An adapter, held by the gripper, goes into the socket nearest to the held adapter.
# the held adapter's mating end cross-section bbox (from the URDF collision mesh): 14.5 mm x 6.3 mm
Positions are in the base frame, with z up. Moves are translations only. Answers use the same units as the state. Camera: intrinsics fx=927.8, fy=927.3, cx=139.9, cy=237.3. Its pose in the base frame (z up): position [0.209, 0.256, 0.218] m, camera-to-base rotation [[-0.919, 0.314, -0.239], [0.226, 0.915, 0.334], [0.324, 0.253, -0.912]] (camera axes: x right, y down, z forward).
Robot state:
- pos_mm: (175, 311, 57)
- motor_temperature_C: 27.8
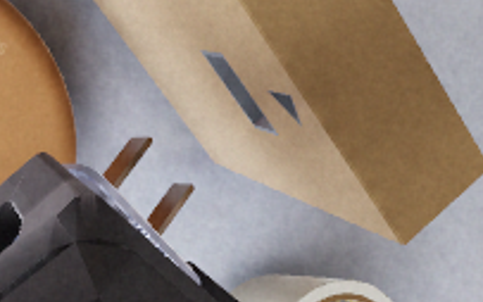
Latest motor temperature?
27.8 C
